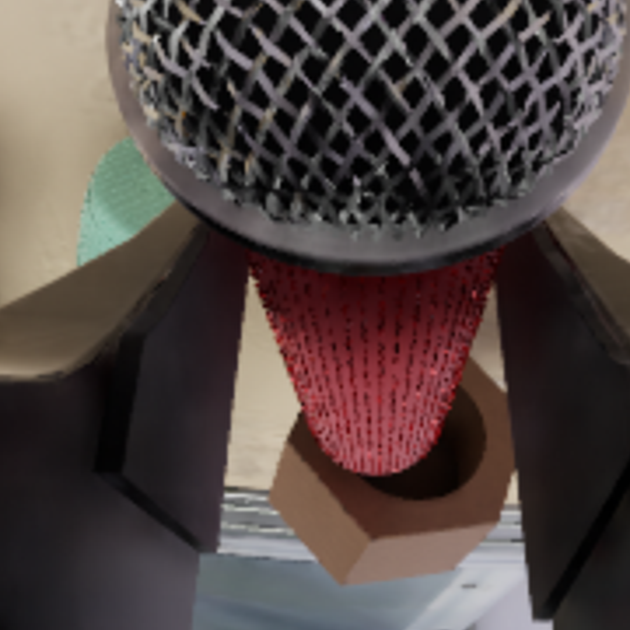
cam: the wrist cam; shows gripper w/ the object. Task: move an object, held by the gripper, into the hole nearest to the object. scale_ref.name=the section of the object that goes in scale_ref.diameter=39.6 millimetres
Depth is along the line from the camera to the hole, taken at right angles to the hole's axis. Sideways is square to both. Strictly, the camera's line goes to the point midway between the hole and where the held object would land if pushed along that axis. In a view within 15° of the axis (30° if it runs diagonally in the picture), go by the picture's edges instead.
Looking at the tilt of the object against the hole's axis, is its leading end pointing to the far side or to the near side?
Far side

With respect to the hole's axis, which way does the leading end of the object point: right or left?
Right

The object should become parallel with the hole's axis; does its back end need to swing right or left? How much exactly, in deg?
Right, 4 degrees
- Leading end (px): (375, 411)
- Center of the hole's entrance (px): (412, 430)
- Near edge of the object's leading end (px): (346, 468)
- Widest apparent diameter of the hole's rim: 152 px
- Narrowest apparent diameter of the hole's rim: 132 px
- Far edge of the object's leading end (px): (403, 355)
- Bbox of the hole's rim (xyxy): [336, 364, 486, 500]
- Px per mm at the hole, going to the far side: 2.9
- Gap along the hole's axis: 6 mm
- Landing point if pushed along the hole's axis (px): (371, 420)
